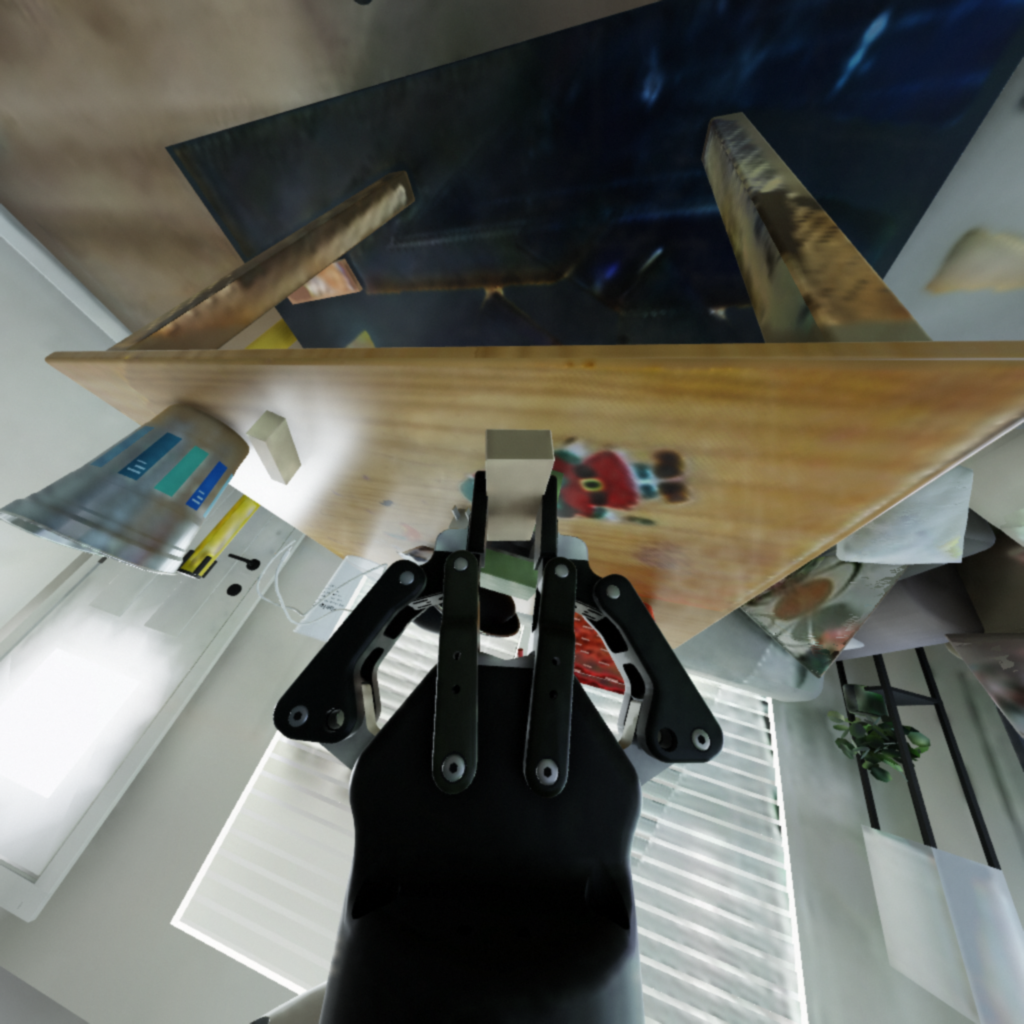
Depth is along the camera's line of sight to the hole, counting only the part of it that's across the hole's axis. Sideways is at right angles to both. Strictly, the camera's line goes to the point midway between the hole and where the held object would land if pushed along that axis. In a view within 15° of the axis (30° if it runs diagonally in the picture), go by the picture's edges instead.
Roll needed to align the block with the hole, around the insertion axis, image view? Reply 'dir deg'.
cw 17

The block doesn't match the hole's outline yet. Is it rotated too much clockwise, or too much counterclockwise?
It's rotated too much counterclockwise.

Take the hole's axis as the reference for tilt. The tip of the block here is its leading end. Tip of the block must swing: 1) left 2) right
1

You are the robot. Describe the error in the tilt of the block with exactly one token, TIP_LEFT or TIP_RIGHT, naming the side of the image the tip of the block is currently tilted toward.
TIP_RIGHT

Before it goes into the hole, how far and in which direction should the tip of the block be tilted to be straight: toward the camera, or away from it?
2° toward the camera

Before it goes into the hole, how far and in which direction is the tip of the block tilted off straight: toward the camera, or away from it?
2° away from the camera

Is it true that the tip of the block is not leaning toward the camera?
Yes

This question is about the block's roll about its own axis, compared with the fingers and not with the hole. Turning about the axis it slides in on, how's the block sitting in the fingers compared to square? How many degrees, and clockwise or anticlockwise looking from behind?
5 degrees anticlockwise

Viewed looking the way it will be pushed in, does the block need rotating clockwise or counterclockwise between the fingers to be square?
clockwise

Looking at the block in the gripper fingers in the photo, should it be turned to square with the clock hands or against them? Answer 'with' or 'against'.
with

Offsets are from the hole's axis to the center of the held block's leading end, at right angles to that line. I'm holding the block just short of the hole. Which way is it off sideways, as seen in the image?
Left.

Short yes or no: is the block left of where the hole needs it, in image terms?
Yes
